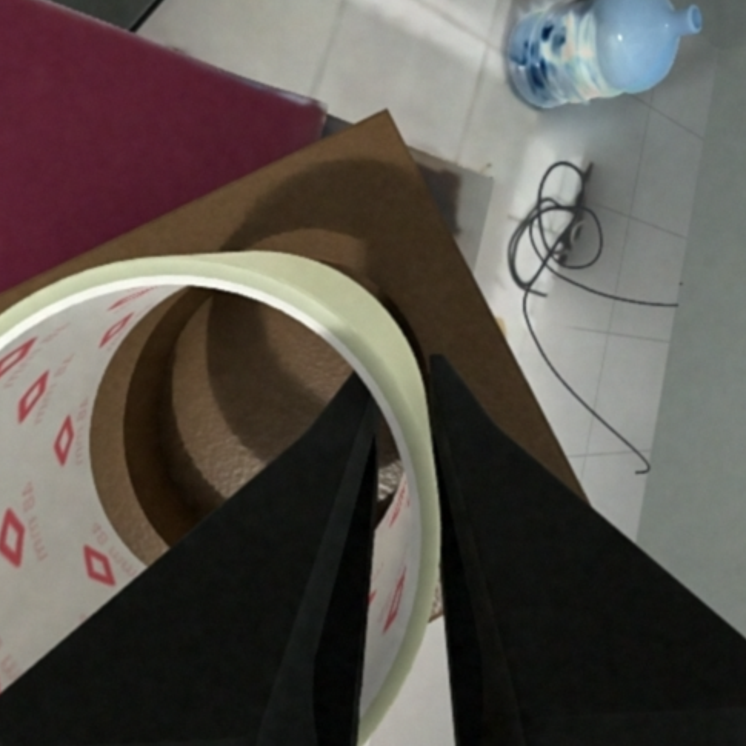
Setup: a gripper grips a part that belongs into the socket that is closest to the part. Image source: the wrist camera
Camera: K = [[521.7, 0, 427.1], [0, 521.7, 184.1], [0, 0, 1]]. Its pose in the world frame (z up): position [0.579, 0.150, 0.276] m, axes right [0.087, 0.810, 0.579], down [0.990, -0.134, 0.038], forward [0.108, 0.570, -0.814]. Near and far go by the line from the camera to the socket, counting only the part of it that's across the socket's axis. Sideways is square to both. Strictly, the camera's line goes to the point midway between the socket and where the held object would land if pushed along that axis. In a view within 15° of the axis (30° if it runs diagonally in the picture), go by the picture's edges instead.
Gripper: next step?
Tilt the part's back end 9° toward the top of the picture, pivoting on its leading end. Move the part 1.6 mm away from the viewer. Then push it straight in.
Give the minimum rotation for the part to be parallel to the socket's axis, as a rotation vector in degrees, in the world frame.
[4, -7, -3]
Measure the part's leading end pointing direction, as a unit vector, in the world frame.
[0.21, 0.52, -0.83]
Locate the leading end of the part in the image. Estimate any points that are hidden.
[251, 428]
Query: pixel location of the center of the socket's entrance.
[276, 408]
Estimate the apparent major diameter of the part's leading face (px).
373 px
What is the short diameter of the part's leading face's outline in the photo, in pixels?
350 px
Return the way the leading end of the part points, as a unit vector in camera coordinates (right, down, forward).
[-0.04, 0.11, 0.99]
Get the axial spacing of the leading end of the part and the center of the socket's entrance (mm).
24.6 mm
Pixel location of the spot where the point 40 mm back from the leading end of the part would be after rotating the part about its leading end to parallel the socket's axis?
[163, 480]
